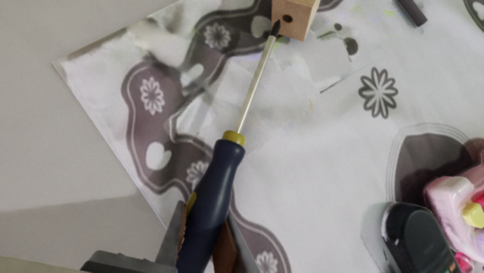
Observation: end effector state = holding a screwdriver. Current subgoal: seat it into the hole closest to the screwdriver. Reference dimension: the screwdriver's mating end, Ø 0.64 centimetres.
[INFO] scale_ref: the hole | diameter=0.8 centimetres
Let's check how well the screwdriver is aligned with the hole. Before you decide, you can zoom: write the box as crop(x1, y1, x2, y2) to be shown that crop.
crop(220, 0, 320, 100)
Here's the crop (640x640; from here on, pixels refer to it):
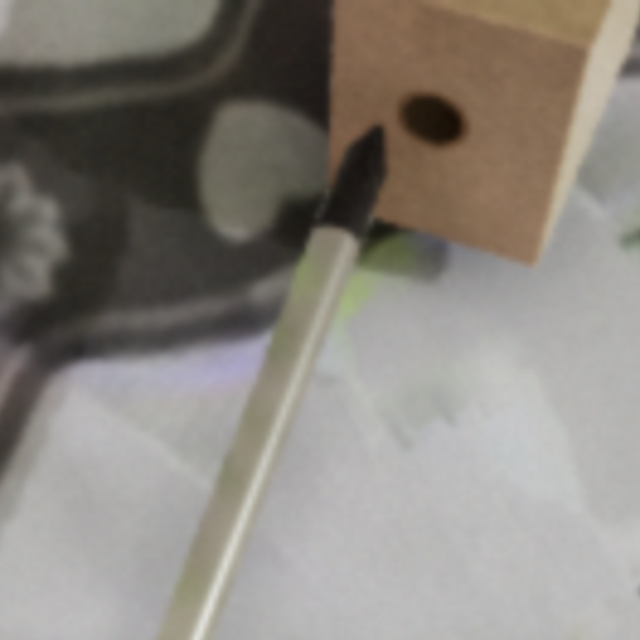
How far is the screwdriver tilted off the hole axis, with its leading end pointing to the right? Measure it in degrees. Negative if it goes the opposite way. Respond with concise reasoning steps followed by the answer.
Leading end at (378, 128)
50 mm back along its center line: (245, 477)
If it were straight, that would be at (223, 471)
The difference has a component of 22.1 px to the right
At about 8.43 px/mm, that's 22.1 / 8.43 = 2.6 mm
Its rear end leans asin(2.6 / 50) = 3° that way, so its leading end points to the left
Answer: -3
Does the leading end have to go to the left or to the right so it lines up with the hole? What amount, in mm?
right, 5.8 mm
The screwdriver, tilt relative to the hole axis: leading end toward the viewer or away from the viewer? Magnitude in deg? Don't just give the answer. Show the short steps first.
Leading end at (378, 128)
50 mm back along its center line: (245, 477)
If it were straight, that would be at (223, 471)
The difference has a component of 3.1 px toward the viewer
At about 3.67 px/mm, that's 3.1 / 3.67 = 0.8 mm
Its rear end leans asin(0.8 / 50) = 1° that way, so its leading end points away from the viewer
Answer: away, 1°
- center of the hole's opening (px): (433, 120)
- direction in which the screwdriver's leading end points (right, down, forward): [0.35, -0.92, 0.19]
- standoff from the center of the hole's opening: 6.4 mm
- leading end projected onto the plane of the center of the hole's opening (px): (397, 87)
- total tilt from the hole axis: 3°
